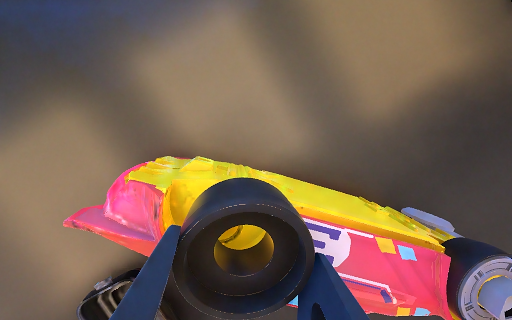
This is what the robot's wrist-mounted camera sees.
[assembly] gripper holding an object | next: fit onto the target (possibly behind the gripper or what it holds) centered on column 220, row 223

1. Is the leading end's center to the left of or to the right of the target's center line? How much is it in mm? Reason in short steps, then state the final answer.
Leading end at [241, 227], target at [220, 223]
Gap along the axis ≈ 5.9 mm
Pushed straight on, it lands at [240, 221]
Its miss has a component of 20.0 px to the right
Scale that way ≈ 2.34 px/mm
Offset = 20.0 / 2.34 = 8.5 mm
Answer: Right, 8.5 mm
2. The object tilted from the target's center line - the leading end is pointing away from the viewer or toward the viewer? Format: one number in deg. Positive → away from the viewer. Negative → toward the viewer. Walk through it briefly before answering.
Leading end at [241, 227]
20 mm back along its center line: [245, 260]
If it were straight, that would be at [243, 251]
The difference has a component of 9.8 px away from the viewer
At about 2.81 px/mm, that's 9.8 / 2.81 = 3.5 mm
Its rear end leans asin(3.5 / 20) = 10° that way, so its leading end points toward the viewer
Answer: -10
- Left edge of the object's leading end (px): [185, 230]
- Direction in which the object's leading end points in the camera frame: [-0.13, -0.32, 0.94]
